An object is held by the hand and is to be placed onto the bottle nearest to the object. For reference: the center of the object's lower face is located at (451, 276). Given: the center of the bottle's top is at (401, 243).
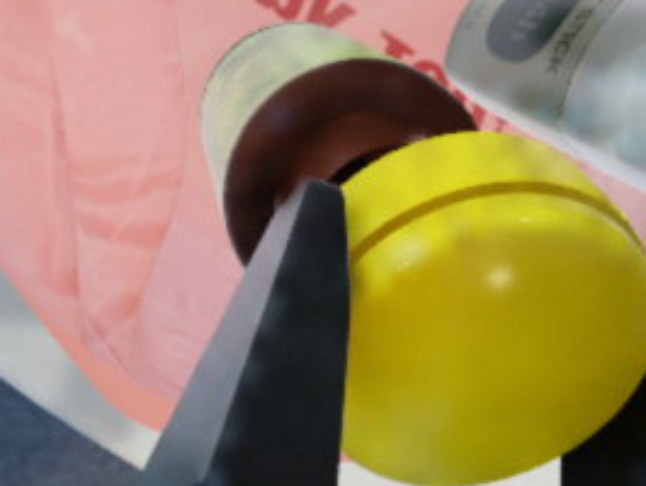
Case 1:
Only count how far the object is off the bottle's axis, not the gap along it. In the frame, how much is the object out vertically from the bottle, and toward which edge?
5 mm, toward the top edge
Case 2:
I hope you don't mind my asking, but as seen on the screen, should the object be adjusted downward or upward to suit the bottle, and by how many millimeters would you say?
Downward, 5 mm
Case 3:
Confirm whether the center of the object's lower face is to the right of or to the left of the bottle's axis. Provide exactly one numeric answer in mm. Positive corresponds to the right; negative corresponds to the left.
-1
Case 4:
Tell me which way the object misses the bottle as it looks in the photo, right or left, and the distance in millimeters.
Left, 1 millimeter
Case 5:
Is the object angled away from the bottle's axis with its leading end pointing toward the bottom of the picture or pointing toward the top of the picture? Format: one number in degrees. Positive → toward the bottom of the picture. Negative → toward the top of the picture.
-17.1
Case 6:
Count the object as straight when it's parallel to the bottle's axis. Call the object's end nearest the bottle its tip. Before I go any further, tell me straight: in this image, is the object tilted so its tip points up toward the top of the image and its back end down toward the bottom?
Yes
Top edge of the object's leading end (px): (472, 131)
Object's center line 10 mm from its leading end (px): (479, 334)
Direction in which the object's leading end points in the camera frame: [-0.19, -0.46, 0.87]
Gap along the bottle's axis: 26 mm
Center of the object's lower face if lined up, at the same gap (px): (462, 317)
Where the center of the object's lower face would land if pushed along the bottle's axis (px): (392, 210)
